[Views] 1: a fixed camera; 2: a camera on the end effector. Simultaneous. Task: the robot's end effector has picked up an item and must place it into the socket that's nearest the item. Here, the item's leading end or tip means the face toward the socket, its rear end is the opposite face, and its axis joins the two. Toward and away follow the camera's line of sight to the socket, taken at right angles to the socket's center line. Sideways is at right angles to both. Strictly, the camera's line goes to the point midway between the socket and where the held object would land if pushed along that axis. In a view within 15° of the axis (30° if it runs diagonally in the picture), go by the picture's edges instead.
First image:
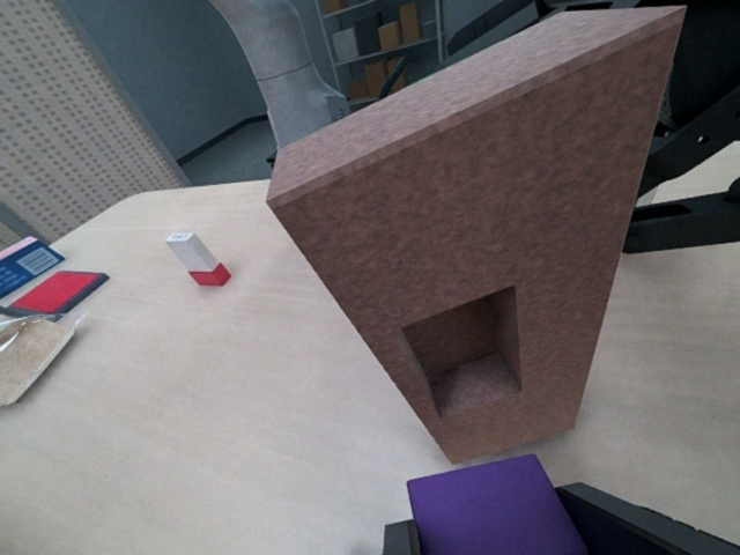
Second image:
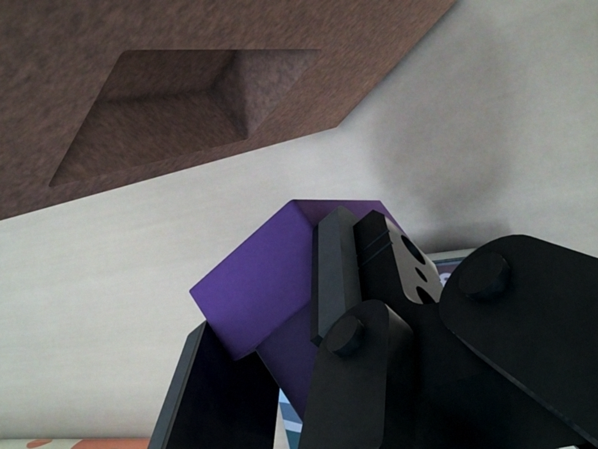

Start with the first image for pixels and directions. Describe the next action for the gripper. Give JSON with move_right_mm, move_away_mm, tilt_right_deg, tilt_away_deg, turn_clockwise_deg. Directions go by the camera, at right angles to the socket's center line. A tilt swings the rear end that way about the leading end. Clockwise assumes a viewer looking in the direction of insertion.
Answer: {"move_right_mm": 16.7, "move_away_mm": -22.0, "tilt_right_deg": -1, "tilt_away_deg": 7, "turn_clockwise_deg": -13}
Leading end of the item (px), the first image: (466, 512)
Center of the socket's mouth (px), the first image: (468, 367)
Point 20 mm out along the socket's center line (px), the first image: (498, 431)
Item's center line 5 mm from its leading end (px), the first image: (473, 533)
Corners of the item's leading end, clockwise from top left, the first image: (405, 480), (536, 452), (507, 533), (420, 552)
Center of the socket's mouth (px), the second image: (205, 108)
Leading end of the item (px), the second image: (299, 238)
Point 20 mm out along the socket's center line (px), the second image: (263, 180)
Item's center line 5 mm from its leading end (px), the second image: (310, 253)
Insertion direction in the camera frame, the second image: [-0.62, -0.77, 0.12]
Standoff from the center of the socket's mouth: 31 mm
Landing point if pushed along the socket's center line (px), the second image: (225, 145)
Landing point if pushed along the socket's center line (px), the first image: (433, 409)
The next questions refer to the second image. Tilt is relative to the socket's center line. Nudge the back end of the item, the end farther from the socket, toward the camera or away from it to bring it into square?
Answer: Away from it
